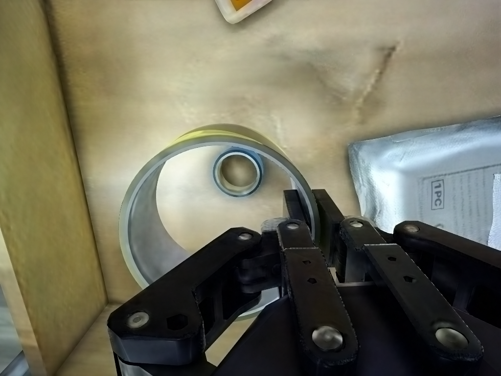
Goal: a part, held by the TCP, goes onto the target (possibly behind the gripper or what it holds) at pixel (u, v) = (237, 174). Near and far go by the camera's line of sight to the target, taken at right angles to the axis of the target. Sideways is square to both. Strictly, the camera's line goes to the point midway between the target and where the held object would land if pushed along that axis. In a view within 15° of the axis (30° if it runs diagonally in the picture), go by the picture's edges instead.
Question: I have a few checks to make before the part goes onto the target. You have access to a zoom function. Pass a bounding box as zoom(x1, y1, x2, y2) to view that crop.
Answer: zoom(100, 110, 320, 330)
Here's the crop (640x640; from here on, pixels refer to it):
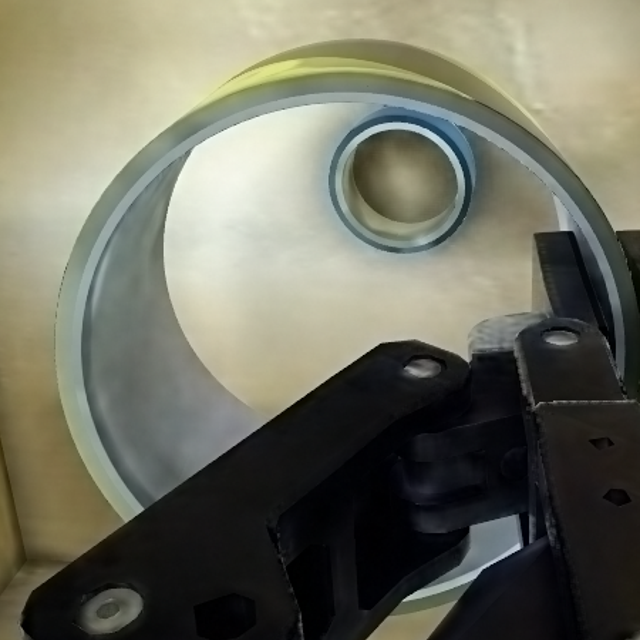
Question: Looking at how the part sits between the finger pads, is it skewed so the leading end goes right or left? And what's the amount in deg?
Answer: left, 0.3°
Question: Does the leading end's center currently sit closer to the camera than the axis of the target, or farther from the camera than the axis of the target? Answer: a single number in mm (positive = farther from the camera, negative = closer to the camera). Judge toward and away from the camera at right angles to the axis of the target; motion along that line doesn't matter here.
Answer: 1.7
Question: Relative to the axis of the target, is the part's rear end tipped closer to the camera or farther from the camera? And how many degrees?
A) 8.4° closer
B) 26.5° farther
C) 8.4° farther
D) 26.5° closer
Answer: A
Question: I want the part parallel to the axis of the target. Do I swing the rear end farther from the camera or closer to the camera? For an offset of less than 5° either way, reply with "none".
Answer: farther
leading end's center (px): [364, 261]
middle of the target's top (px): [399, 186]
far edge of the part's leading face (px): [276, 441]
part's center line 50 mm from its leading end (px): [352, 361]
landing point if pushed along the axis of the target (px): [398, 192]
